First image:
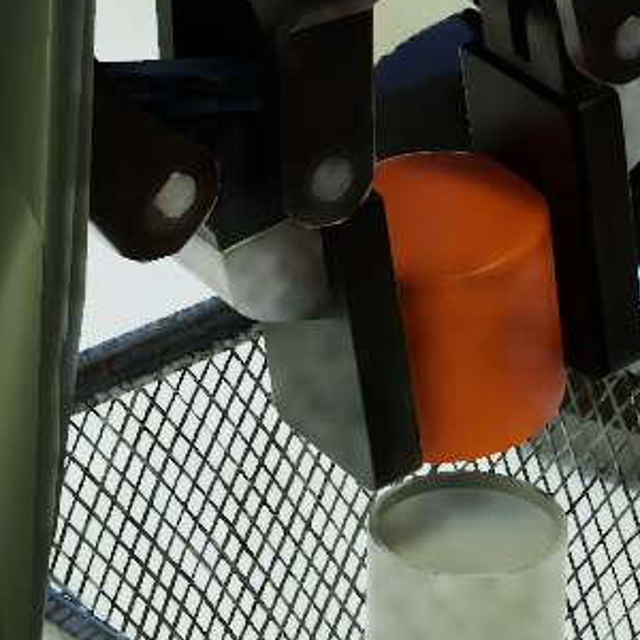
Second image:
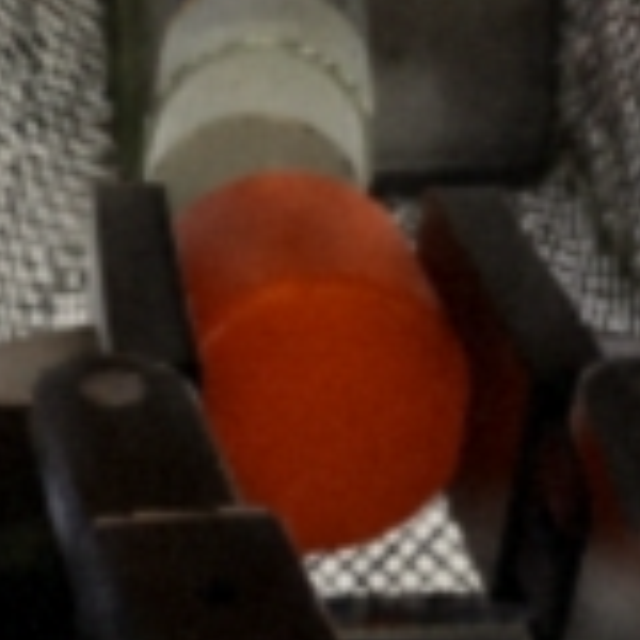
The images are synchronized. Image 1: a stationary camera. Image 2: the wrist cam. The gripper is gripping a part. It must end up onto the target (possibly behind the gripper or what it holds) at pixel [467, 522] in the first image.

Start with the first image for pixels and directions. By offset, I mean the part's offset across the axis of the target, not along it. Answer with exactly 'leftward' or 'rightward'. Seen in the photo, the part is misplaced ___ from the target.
leftward
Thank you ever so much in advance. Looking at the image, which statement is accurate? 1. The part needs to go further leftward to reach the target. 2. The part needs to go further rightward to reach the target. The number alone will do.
2
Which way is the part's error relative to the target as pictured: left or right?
Left
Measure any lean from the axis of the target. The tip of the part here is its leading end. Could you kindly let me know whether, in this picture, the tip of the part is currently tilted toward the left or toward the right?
The tip is tilted toward the right.
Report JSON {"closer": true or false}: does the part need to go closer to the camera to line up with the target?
{"closer": false}
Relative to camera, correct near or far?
Far
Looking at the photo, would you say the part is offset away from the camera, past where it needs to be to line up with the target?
No
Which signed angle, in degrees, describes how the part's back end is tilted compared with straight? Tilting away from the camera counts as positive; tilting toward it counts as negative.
-7°
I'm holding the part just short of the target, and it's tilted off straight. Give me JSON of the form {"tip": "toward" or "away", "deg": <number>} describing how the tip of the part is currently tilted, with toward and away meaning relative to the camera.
{"tip": "away", "deg": 7}
